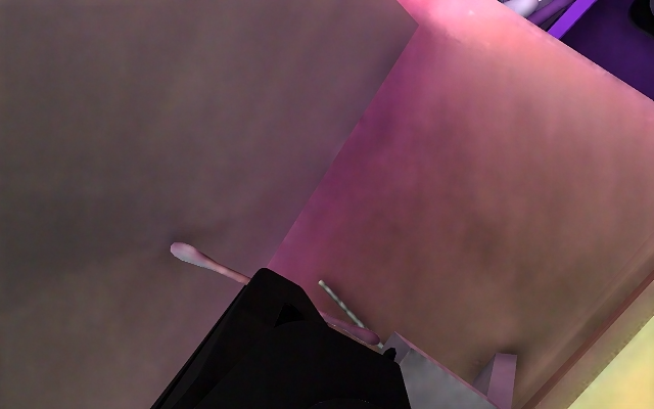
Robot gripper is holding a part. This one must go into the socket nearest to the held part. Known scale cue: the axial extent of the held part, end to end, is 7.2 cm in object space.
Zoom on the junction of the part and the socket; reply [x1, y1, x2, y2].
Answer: [280, 269, 420, 409]
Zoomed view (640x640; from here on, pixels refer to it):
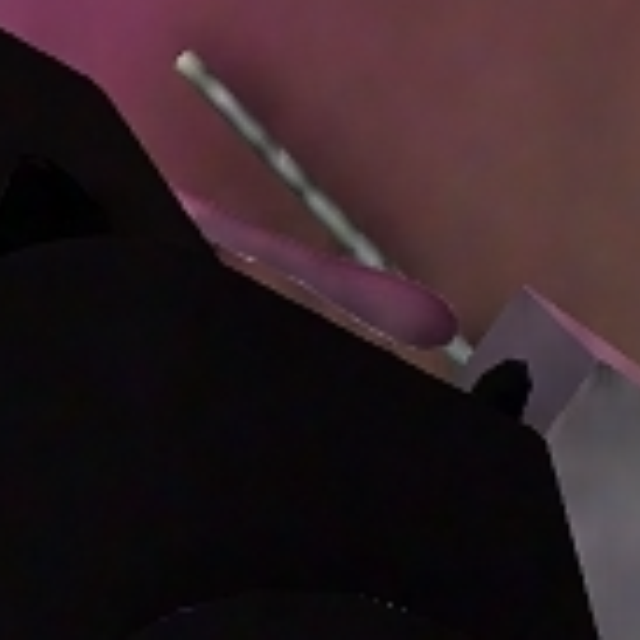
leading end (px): (451, 333)
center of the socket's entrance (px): (490, 410)
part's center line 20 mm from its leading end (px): (227, 230)
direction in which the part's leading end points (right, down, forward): [0.76, 0.44, 0.48]
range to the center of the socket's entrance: 18.2 cm
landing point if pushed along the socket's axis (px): (456, 336)
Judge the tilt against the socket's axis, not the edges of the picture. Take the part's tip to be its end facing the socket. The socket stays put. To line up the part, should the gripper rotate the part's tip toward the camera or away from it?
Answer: Rotate the tip 11.4° toward the camera.
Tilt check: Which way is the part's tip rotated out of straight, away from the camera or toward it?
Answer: The tip is rotated 11.4° away from the camera.
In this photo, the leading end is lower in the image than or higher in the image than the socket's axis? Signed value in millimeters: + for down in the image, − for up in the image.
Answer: -2.7
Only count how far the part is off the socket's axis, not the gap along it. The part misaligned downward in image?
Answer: No
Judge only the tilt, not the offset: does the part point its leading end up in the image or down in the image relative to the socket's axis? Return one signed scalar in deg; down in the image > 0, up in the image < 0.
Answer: -8.1
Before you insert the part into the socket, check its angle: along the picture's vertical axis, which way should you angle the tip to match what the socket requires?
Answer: Down
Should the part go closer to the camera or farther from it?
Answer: Closer
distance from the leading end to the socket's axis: 9.6 mm
